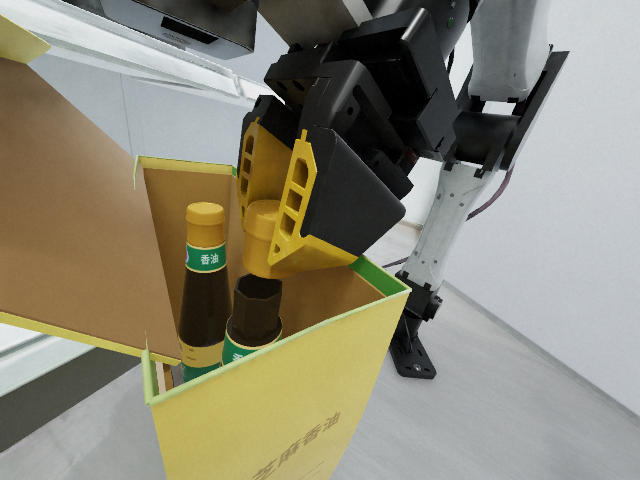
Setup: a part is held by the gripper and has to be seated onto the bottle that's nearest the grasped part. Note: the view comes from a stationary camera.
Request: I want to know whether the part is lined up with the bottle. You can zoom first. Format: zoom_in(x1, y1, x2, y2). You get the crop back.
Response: zoom_in(210, 180, 350, 320)
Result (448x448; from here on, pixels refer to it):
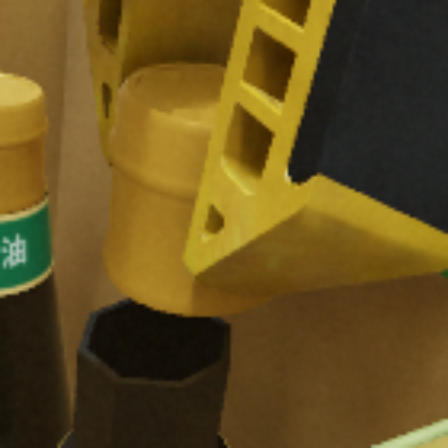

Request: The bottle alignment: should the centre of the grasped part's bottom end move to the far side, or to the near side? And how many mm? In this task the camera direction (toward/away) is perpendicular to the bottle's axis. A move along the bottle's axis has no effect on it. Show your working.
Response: Bottom at [197, 262], bottle at [159, 336]
Gap along the axis ≈ 11.8 mm
Pushed straight on, it lands at [190, 313]
Its miss has a component of 25.0 px to the far side
Scale that way ≈ 3.21 px/mm
Offset = 25.0 / 3.21 = 7.8 mm
Final answer: Near side, 7.8 mm
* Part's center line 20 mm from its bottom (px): [208, 166]
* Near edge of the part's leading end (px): [192, 316]
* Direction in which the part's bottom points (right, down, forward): [-0.19, 0.88, 0.43]
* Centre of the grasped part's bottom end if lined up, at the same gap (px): [165, 282]
